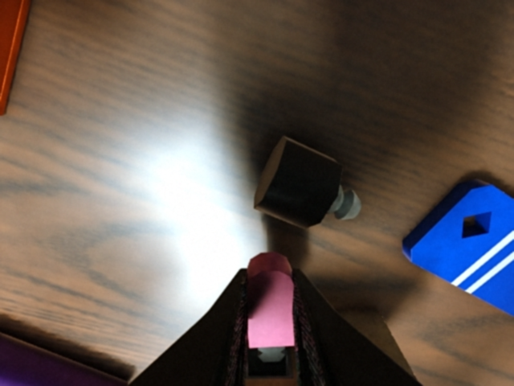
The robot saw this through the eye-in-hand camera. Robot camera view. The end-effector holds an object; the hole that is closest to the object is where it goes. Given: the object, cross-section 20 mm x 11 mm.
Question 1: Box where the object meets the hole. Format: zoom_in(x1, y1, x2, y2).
zoom_in(150, 156, 380, 386)
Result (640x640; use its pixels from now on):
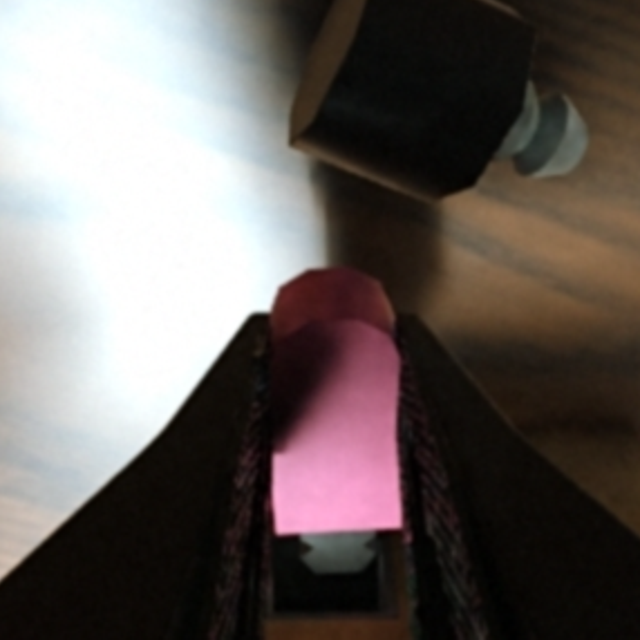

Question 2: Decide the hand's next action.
Twist the object 2° clockwise, as seen from its back end. Shift the object 2 mm left and 2 mm to the far side. Then guide it straight in.

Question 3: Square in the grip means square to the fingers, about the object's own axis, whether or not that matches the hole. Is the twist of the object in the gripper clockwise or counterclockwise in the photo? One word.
counterclockwise

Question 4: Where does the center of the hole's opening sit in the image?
(325, 573)

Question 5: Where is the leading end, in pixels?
(338, 558)

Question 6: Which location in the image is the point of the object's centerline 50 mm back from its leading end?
(332, 341)

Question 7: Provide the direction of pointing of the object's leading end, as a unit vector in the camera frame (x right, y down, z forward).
[0.04, 0.92, 0.40]

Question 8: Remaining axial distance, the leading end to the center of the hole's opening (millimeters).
8 mm

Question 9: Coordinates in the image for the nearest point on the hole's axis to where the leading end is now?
(324, 546)

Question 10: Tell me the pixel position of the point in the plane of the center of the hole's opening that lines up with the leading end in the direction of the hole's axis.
(338, 585)
